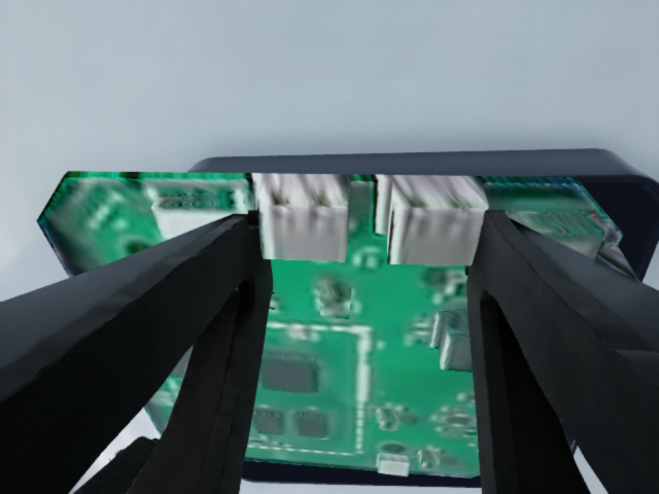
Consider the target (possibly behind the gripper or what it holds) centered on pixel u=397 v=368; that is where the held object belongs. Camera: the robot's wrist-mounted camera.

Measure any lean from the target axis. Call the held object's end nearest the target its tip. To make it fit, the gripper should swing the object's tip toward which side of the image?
Left
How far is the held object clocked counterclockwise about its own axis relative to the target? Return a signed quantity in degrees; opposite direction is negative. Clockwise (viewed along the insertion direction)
0
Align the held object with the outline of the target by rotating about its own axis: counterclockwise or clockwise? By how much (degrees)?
0°
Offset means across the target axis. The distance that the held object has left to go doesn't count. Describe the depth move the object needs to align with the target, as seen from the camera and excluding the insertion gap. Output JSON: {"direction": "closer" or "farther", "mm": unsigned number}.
{"direction": "farther", "mm": 13.7}
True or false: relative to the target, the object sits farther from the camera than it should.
False
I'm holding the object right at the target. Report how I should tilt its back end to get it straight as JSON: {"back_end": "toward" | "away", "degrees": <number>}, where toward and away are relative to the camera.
{"back_end": "toward", "degrees": 9}
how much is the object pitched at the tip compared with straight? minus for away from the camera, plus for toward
+9°
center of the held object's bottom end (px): (323, 363)
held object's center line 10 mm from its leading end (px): (318, 401)
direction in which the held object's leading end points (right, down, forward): [0.09, -0.64, 0.76]
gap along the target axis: 11.1 mm
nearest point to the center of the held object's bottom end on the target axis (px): (401, 402)
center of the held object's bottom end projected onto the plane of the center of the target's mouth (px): (326, 331)
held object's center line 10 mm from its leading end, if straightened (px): (320, 397)
